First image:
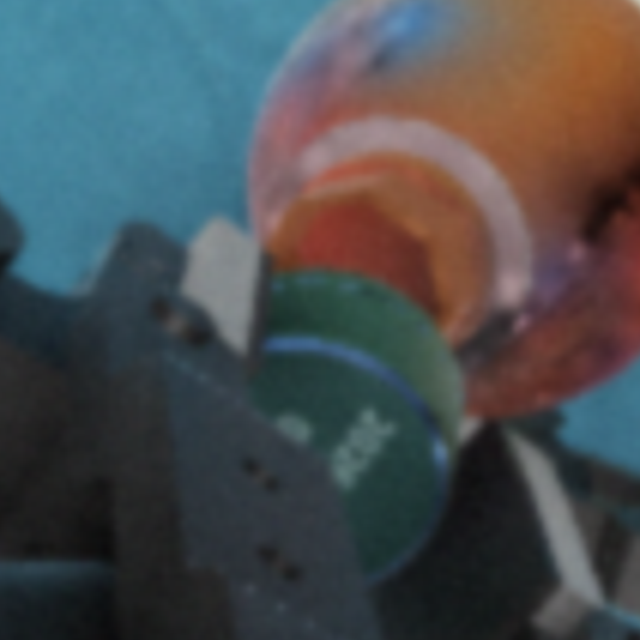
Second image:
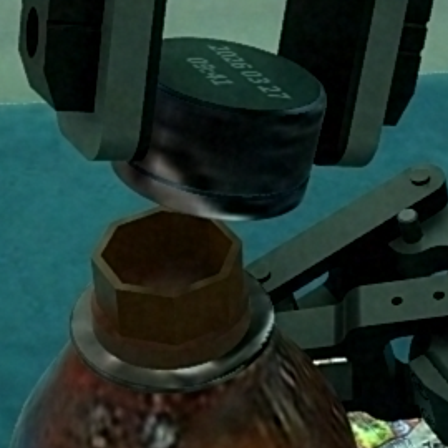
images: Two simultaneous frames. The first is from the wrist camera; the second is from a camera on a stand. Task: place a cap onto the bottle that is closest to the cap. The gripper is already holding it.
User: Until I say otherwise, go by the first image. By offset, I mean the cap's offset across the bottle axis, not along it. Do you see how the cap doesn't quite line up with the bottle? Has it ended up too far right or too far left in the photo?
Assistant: It's ended up too far right.
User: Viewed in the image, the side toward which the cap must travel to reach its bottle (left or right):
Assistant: Left
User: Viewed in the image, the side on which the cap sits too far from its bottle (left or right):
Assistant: Right
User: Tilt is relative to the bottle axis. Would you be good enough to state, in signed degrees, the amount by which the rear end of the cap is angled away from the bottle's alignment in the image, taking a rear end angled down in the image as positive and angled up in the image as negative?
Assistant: +6°
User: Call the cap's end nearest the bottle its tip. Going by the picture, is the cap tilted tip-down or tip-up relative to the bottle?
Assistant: tip-up
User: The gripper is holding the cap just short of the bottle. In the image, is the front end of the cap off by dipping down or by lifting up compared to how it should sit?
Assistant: up
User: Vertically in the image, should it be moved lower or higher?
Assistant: Higher
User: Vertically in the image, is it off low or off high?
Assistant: Low
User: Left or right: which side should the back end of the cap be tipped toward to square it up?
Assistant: Left
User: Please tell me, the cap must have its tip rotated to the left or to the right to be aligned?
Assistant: To the right.
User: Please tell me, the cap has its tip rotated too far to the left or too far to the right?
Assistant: Too far to the left.
